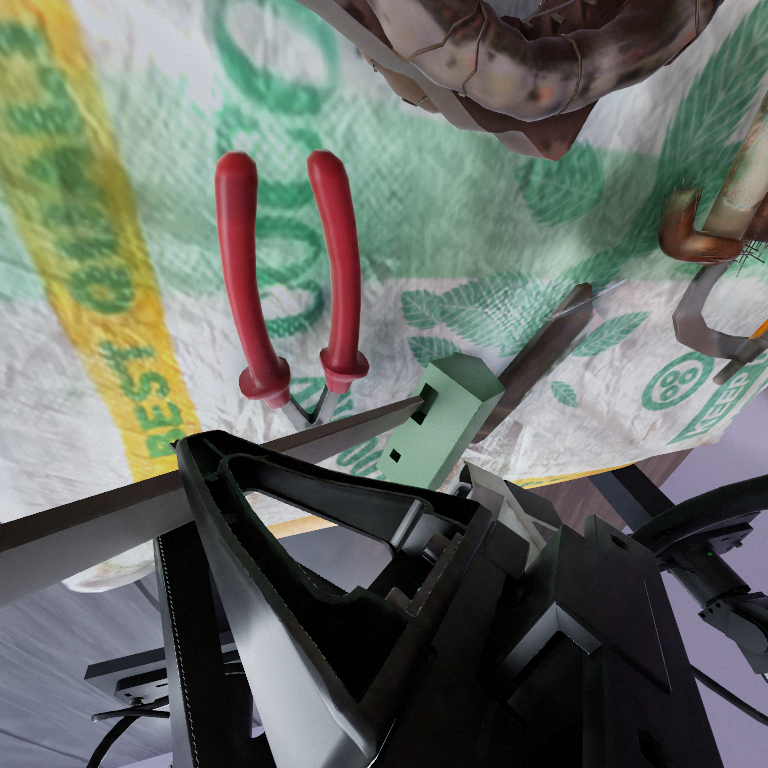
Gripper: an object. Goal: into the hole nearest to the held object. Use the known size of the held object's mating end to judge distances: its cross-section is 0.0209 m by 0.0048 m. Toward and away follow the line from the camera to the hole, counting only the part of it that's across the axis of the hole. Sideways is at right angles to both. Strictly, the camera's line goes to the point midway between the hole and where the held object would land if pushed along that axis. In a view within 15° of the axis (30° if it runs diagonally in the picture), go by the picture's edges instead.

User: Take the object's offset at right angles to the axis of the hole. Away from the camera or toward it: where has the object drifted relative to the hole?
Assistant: Away from it

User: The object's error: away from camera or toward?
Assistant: Away from the camera.

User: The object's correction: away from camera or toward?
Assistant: Toward the camera.

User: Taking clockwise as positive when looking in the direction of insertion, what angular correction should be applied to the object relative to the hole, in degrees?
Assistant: -9°

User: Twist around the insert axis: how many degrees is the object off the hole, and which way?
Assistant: 9°, clockwise

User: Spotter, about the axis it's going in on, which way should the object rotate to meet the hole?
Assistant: Counterclockwise

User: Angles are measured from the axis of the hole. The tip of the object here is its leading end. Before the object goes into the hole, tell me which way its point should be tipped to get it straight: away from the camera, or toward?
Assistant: Toward

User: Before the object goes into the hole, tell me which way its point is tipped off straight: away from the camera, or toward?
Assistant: Away
